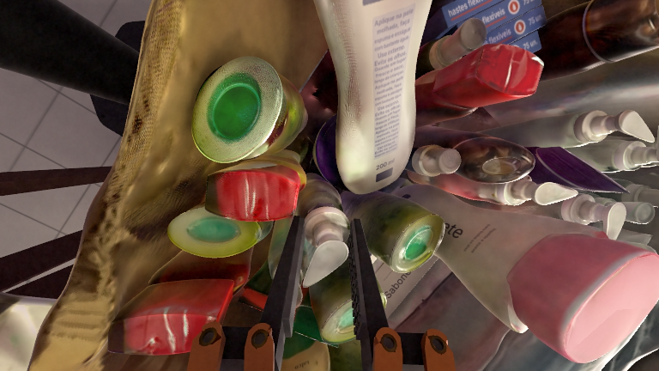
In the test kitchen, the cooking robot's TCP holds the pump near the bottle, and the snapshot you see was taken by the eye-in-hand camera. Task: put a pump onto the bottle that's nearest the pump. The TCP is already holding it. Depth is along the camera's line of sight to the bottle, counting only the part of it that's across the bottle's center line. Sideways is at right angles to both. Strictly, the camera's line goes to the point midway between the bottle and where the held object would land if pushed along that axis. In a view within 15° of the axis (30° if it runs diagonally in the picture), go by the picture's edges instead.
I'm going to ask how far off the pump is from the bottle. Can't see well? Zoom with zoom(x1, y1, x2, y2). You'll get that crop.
zoom(270, 180, 370, 280)
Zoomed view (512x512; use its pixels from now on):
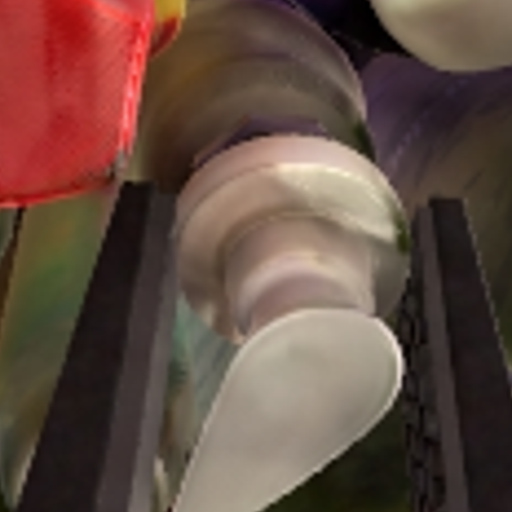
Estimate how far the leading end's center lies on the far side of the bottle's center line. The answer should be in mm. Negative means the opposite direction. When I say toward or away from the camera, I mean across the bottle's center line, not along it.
-0.6
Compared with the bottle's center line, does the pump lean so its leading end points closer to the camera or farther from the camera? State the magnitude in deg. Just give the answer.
16.2° closer
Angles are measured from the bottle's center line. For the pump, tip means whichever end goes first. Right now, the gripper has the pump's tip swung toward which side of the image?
Right
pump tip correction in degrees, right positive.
-10.0
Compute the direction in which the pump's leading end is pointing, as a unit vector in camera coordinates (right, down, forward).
[-0.07, -0.45, 0.89]
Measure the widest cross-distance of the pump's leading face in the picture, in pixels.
231
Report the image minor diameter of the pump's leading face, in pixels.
184
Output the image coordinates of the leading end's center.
(286, 229)
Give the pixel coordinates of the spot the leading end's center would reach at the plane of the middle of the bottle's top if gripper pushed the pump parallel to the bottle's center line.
(275, 201)
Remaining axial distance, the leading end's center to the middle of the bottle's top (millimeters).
12.3 mm
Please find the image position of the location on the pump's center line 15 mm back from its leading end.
(293, 305)
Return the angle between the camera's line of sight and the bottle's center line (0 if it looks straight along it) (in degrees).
19.2
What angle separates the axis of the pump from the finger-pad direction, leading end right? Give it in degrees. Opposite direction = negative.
-4.2
